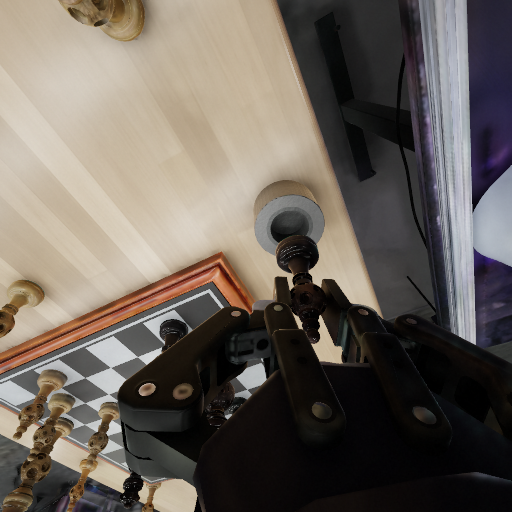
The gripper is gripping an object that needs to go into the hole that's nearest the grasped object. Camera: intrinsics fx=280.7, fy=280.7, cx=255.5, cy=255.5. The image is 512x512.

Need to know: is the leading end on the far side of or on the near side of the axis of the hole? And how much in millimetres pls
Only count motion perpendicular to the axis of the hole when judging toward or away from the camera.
2.1 mm to the near side

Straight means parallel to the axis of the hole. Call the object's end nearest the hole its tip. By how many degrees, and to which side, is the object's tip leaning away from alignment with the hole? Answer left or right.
3.4 degrees, right

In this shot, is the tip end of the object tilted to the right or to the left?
It's tilted to the right.

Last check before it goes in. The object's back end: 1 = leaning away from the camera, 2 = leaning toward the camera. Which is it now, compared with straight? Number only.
1

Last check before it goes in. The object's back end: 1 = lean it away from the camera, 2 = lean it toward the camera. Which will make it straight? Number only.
2

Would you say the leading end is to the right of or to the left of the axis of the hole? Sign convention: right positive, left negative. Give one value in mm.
0.0

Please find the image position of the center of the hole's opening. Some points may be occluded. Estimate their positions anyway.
(289, 228)

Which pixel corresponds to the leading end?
(296, 250)

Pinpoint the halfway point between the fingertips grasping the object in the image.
(302, 291)

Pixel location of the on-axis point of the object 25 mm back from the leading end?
(301, 277)

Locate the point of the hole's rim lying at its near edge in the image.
(284, 211)

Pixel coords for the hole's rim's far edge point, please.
(294, 244)

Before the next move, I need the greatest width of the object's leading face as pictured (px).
42

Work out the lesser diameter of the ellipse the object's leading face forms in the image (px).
31

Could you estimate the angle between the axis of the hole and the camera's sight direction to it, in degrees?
28.4

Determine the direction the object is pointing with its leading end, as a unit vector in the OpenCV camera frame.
[-0.03, -0.67, 0.74]

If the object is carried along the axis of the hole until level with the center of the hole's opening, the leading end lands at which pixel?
(288, 226)
